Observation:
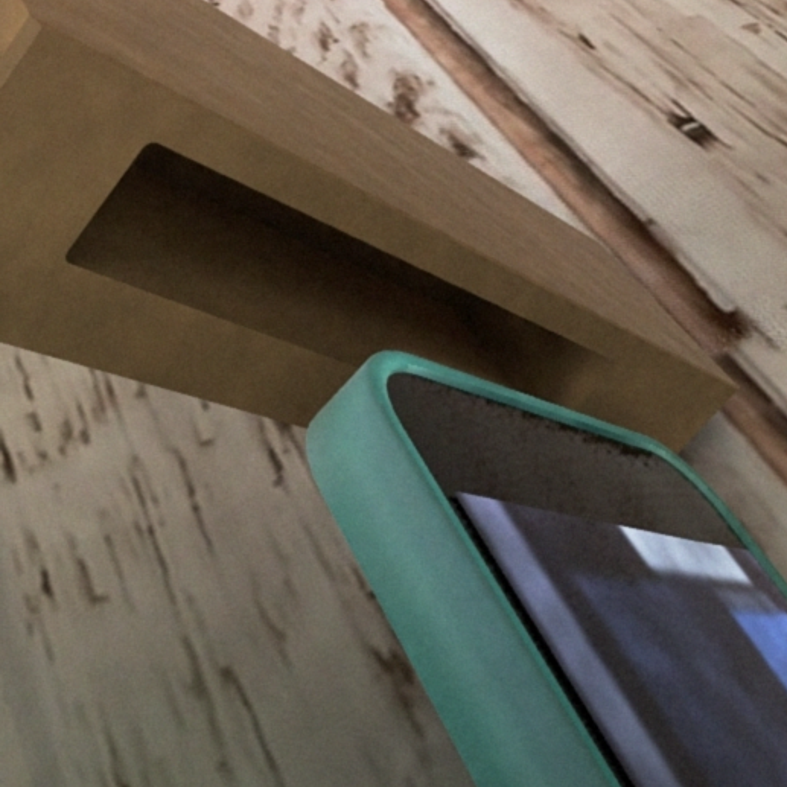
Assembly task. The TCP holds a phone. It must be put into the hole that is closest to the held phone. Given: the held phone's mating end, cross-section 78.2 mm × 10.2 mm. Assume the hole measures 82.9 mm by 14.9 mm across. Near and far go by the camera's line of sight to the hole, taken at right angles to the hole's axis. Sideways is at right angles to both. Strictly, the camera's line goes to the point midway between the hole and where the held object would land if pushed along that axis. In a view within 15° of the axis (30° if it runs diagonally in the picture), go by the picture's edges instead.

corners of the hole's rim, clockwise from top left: (148, 139), (618, 362), (552, 436), (59, 262)
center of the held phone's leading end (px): (514, 424)
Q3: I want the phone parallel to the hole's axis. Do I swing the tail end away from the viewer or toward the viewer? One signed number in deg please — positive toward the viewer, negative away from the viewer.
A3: 5
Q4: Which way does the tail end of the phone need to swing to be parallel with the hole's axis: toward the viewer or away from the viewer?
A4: toward
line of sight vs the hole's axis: 49 degrees
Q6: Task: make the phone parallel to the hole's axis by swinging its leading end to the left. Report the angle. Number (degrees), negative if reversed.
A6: 3
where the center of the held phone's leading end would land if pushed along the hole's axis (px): (471, 367)
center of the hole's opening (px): (398, 323)
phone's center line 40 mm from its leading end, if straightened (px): (712, 684)
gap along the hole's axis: 11 mm
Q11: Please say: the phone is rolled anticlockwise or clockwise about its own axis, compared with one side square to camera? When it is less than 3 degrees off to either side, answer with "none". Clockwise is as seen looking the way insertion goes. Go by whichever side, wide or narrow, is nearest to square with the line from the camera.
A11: anticlockwise
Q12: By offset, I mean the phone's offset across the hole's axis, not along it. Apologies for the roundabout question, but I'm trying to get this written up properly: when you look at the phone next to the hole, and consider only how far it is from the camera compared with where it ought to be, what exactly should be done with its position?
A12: Move it closer to the camera
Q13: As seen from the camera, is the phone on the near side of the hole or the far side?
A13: far
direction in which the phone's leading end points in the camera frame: [-0.48, -0.68, 0.56]
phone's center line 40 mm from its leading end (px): (703, 702)
